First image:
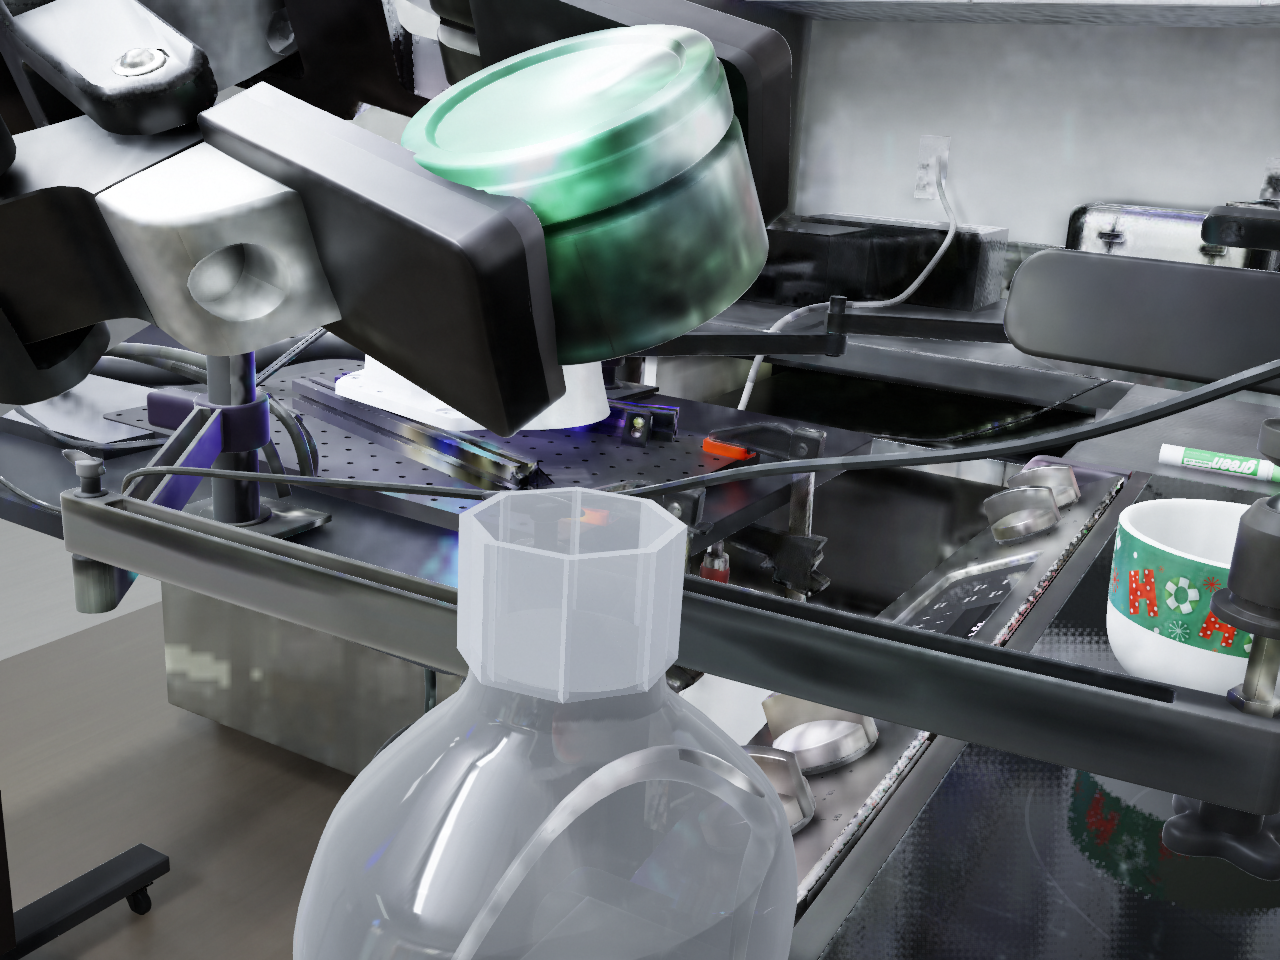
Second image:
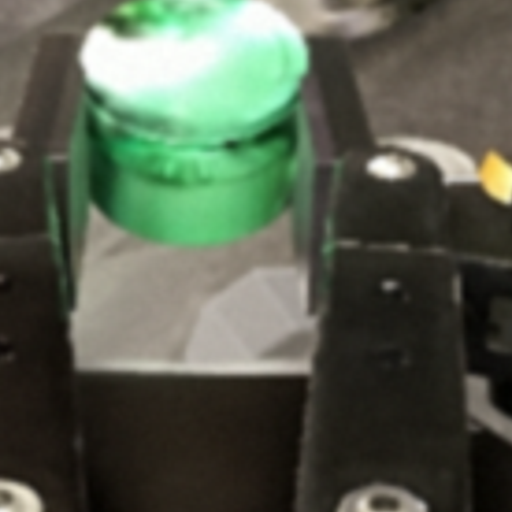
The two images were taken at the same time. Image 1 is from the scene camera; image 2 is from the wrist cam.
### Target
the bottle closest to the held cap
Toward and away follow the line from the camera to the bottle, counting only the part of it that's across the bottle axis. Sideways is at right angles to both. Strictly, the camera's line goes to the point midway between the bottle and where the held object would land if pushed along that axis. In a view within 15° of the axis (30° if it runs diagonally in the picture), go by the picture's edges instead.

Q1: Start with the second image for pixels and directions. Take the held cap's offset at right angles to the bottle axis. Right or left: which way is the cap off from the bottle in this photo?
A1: It's off to the right.
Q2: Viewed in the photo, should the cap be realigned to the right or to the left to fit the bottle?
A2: Left
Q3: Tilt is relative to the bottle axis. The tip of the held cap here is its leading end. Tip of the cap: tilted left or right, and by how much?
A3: Left by 25°
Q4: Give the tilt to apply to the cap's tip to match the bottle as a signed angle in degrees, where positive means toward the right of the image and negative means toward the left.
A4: +25°
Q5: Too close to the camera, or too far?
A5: Too far.
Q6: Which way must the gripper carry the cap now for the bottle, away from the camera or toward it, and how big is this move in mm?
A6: Toward the camera, 6 mm.
